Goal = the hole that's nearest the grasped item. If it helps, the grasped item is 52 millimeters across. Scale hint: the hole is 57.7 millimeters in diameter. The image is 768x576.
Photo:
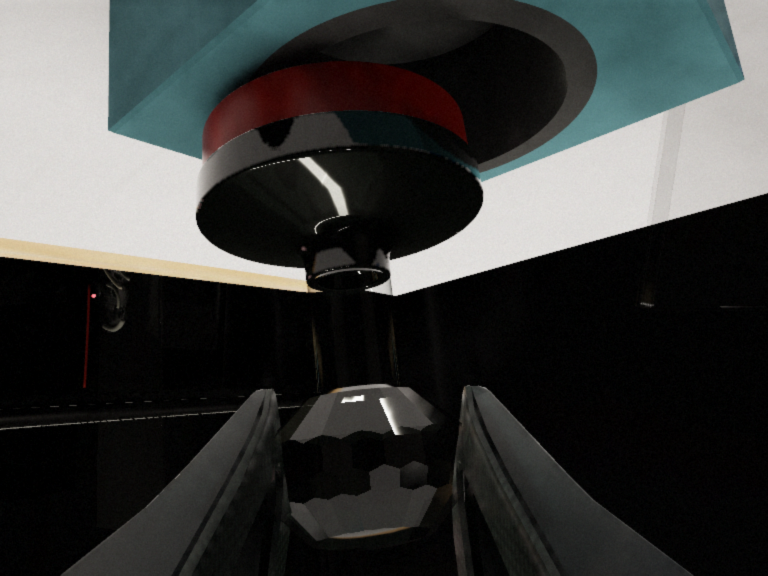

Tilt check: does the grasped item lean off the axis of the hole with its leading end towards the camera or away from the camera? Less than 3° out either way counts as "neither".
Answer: Away
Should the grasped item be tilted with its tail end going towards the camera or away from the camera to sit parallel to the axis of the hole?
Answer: Away
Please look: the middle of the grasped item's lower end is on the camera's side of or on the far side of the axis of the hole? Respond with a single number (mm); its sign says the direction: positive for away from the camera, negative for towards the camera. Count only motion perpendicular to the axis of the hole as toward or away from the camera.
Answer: -1.6
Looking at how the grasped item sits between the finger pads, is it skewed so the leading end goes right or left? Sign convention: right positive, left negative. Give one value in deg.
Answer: -5
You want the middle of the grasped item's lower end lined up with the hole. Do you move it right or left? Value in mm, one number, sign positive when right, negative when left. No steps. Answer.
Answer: 16.2
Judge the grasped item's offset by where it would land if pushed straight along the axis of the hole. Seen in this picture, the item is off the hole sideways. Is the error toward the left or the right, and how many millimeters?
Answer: Toward the left, 16.2 mm
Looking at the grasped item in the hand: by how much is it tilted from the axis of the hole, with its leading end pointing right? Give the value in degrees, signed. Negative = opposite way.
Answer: -1
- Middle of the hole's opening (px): [416, 119]
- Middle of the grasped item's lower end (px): [336, 146]
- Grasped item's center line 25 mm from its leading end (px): [347, 268]
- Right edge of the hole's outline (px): [562, 103]
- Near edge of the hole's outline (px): [420, 21]
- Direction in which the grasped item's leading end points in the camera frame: [-0.11, -0.95, 0.28]
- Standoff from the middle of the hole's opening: 4.7 mm
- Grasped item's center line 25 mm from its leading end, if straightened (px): [346, 270]
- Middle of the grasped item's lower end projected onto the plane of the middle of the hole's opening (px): [334, 124]
